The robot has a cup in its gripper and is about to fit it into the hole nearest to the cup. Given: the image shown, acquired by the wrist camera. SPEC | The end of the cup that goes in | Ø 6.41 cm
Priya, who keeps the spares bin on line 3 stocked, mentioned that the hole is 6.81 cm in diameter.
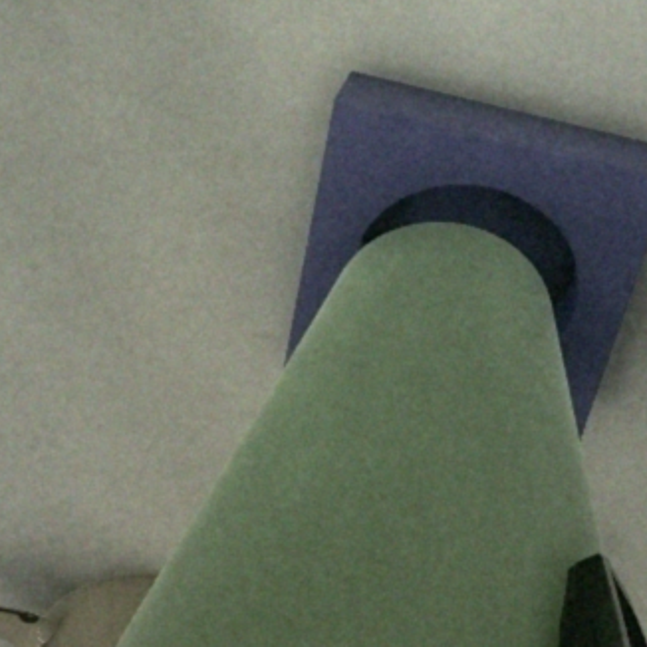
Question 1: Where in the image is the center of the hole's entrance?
(464, 285)

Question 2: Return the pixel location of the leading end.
(443, 314)

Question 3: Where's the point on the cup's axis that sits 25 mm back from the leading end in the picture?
(432, 375)

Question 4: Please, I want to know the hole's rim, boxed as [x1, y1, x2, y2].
[351, 184, 578, 378]

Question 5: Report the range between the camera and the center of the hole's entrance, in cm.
26.4 cm

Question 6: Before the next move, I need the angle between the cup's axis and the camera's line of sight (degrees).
37

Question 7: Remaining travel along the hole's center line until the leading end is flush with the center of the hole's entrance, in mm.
18 mm

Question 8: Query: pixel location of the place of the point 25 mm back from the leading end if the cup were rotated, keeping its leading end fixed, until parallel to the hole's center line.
(432, 375)

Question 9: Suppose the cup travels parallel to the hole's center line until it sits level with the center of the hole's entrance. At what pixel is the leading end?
(449, 277)

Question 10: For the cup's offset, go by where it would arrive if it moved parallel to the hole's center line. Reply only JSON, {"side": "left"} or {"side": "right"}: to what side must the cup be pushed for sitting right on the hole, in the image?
{"side": "right"}

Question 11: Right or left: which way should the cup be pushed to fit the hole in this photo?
It should be pushed to the right.

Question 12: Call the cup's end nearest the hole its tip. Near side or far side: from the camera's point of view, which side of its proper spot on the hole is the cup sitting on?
Near side

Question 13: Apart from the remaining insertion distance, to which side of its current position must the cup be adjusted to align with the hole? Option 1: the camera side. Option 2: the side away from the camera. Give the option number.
2

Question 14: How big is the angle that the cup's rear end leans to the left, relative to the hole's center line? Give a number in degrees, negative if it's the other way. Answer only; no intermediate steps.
0

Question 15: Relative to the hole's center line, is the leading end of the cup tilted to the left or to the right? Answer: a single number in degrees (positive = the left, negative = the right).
0
